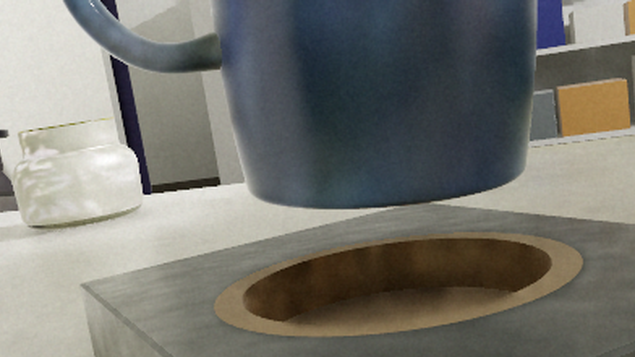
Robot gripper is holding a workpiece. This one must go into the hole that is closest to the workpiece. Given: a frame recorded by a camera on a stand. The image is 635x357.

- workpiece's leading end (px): (384, 180)
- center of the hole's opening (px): (392, 274)
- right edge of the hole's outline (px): (547, 254)
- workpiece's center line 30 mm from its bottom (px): (372, 22)
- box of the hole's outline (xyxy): [242, 237, 551, 324]
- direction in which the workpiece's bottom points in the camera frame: [0.10, 0.97, 0.24]
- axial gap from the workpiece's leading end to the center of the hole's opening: 19 mm
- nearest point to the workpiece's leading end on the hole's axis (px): (379, 180)
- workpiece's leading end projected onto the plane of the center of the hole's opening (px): (397, 273)

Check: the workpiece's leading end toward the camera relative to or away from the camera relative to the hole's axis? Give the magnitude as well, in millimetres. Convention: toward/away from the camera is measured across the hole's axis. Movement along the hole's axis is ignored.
0 mm

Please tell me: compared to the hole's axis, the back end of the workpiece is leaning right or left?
right

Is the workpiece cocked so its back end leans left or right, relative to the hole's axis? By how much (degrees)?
right, 3°

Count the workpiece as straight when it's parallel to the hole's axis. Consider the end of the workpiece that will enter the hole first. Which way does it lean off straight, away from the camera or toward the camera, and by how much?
Away from the camera, 3°
